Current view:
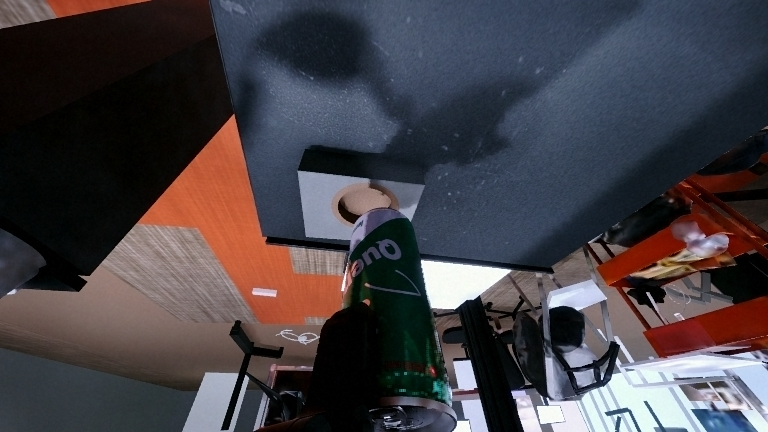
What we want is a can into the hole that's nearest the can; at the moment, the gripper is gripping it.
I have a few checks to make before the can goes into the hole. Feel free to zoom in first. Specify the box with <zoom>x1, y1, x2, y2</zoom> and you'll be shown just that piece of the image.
<zoom>180, 62, 550, 432</zoom>
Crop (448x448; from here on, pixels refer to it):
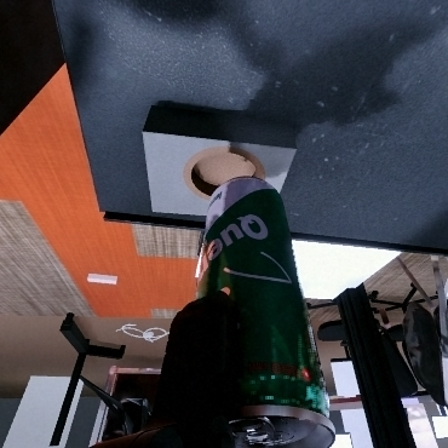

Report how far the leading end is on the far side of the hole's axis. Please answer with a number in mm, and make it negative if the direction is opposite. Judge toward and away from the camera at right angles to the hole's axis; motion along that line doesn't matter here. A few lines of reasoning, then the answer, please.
Leading end at (245, 202), hole at (224, 177)
Gap along the axis ≈ 39.8 mm
Pushed straight in, it lands at (244, 164)
Its miss has a component of 13.0 px closer to the camera
Scale that way ≈ 0.85 px/mm
Offset = 13.0 / 0.85 = 15.3 mm
So: -15.3

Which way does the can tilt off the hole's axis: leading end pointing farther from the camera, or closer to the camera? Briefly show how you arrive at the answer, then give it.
If it were straight, the can would be seen about 51° from end-on
It's seen about 37° from end-on
Its tail end leans 51 - 37 = 14° closer to the camera, so its leading end points farther from the camera
So: Farther

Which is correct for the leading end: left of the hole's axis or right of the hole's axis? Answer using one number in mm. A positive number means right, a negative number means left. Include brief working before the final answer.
Leading end at (245, 202), hole at (224, 177)
Gap along the axis ≈ 39.8 mm
Pushed straight in, it lands at (244, 164)
Its miss has a component of 19.5 px right
Scale that way ≈ 1.2 px/mm
Offset = 19.5 / 1.2 = 16.2 mm
So: 16.2

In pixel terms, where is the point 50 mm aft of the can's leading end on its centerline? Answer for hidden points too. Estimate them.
(248, 255)

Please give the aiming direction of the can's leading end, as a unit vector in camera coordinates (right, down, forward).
[-0.03, -0.55, 0.83]
